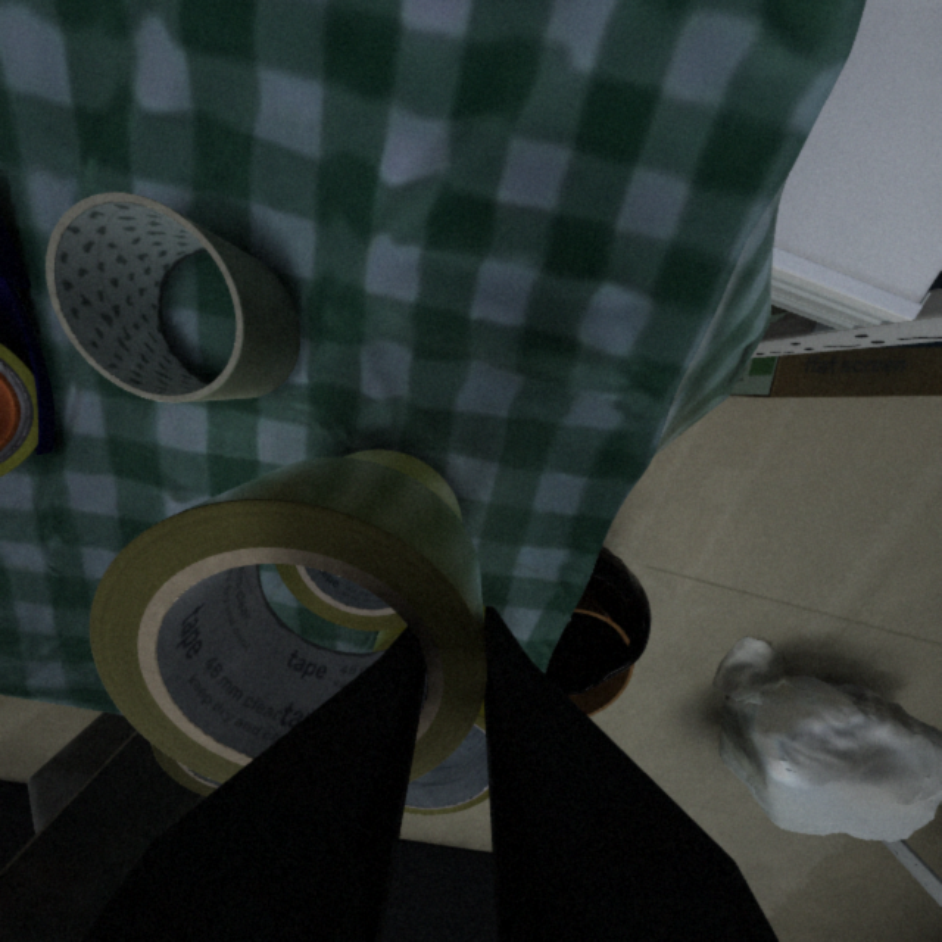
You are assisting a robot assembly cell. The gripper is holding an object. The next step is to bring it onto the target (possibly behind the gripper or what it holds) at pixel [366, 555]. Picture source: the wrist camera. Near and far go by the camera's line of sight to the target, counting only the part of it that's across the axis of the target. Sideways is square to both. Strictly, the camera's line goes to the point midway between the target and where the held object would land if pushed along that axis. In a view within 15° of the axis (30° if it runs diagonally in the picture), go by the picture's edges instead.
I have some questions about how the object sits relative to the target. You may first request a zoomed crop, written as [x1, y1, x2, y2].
[190, 240, 690, 740]
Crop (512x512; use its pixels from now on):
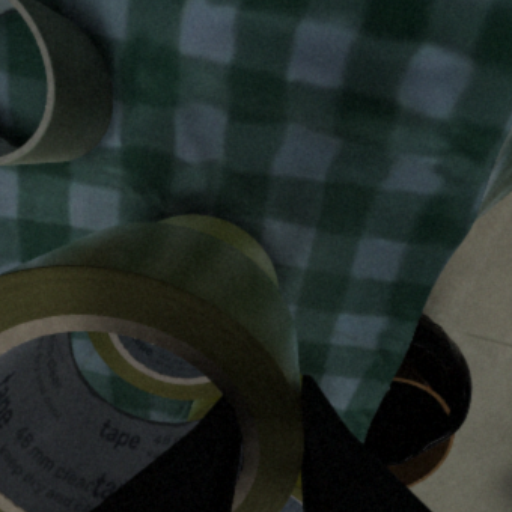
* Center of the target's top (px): (181, 323)
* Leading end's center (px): (165, 349)
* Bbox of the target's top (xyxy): [82, 229, 277, 401]
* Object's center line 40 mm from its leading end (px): (114, 438)
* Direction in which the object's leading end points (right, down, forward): [-0.01, -0.28, 0.96]
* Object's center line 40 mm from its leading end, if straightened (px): (113, 437)
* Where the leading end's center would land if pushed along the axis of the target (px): (196, 298)
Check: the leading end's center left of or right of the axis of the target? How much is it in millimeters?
0 mm
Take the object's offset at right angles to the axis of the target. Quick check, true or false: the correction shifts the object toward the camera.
False
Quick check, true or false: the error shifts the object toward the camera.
True
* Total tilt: 0°
